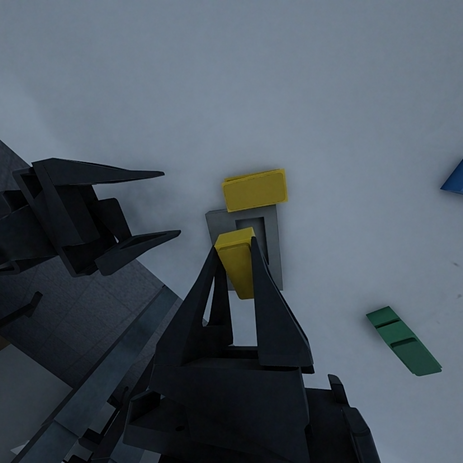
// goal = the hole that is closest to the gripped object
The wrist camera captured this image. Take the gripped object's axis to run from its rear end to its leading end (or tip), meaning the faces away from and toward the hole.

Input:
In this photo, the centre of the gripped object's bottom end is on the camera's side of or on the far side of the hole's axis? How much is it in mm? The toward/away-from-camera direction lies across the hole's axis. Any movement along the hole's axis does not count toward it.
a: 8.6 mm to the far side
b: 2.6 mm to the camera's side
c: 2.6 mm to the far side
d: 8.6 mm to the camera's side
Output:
d
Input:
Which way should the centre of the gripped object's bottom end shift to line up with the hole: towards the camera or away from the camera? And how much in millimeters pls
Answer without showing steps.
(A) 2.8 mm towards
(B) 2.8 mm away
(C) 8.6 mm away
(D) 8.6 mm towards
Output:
C
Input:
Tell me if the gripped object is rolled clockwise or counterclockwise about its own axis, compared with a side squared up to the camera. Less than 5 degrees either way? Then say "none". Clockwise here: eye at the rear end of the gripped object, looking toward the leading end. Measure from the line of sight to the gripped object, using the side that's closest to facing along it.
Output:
Counterclockwise
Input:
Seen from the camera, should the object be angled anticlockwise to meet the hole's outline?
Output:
No
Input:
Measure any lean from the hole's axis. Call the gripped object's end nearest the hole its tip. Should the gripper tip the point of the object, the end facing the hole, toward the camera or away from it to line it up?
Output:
Away from it
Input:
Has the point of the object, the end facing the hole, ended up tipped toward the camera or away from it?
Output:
Toward the camera
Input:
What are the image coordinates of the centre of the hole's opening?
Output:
(252, 243)
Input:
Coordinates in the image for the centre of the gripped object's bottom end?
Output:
(245, 258)
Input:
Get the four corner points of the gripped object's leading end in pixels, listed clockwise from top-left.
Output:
(219, 234), (252, 226), (269, 279), (240, 283)
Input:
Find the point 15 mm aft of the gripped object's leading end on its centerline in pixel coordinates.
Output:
(244, 268)
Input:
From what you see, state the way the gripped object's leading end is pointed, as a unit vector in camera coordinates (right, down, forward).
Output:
[0.16, -0.49, 0.86]
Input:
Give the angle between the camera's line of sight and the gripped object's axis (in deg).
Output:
39
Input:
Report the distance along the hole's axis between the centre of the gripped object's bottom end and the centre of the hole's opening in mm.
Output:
Hard to tell at this size: probably 47 to 69 mm. A closer look would settle it.
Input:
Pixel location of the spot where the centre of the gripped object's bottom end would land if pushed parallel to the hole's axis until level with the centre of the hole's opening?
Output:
(250, 236)
